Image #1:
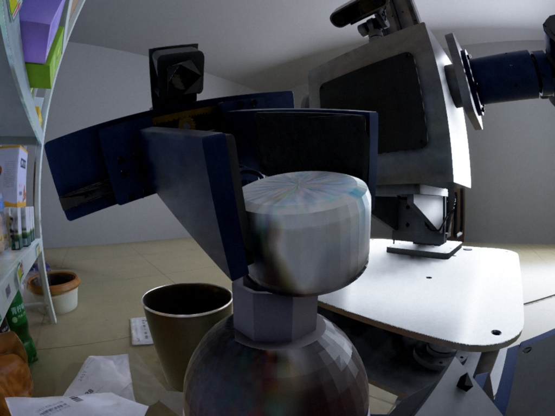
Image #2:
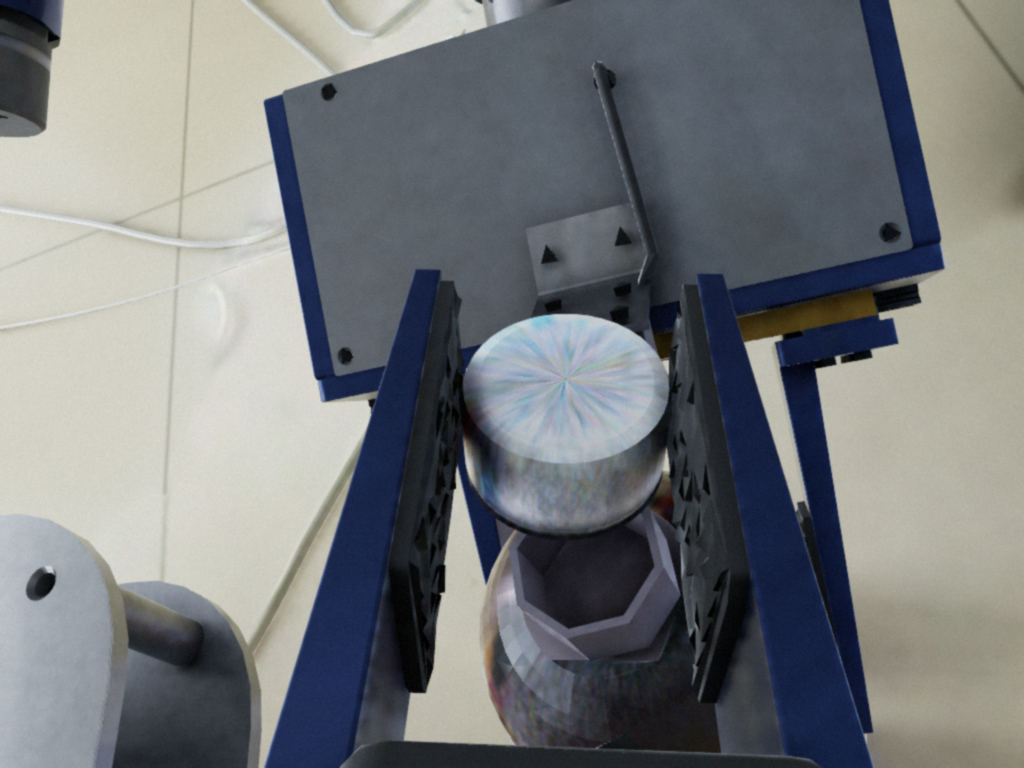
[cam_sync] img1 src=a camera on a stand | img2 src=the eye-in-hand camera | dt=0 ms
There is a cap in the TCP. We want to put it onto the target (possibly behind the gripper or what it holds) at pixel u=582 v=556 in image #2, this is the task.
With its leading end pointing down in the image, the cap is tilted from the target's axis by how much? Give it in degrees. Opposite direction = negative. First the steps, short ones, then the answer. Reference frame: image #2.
Leading end at (564, 457)
10 mm back along its center line: (564, 416)
If it were straight, that would be at (546, 429)
The difference has a component of 12.3 px up in the image
At about 5.72 px/mm, that's 12.3 / 5.72 = 2.2 mm
Its upper end leans asin(2.2 / 10) = 13° that way, so its leading end points down in the image
So: 13

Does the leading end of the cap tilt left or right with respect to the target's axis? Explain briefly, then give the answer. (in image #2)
Leading end at (564, 457)
10 mm back along its center line: (564, 416)
If it were straight, that would be at (546, 429)
The difference has a component of 17.4 px right
At about 6.33 px/mm, that's 17.4 / 6.33 = 2.7 mm
Its upper end leans asin(2.7 / 10) = 16° that way, so its leading end points left
So: Left

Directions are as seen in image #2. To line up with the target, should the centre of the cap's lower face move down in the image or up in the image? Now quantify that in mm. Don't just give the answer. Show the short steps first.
Leading end at (564, 457), target at (582, 556)
Gap along the axis ≈ 9.8 mm
Pushed straight on, it lands at (579, 481)
Its miss has a component of 75.4 px up in the image
Scale that way ≈ 5.59 px/mm
Offset = 75.4 / 5.59 = 13.5 mm
So: 13.5 mm down

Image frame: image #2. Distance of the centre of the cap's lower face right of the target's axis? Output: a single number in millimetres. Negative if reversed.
0.0
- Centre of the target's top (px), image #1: (275, 279)
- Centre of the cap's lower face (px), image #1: (305, 254)
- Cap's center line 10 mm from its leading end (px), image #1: (302, 218)
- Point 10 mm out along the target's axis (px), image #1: (275, 246)
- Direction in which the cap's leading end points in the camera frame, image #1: [0.12, 0.93, 0.35]
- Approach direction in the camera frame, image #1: [0.01, 1.00, 0.02]
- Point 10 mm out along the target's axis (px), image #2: (566, 535)
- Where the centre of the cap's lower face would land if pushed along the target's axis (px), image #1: (304, 291)

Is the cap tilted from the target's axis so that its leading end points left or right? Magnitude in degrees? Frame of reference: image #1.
5° right

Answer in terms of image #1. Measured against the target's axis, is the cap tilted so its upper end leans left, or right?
Left
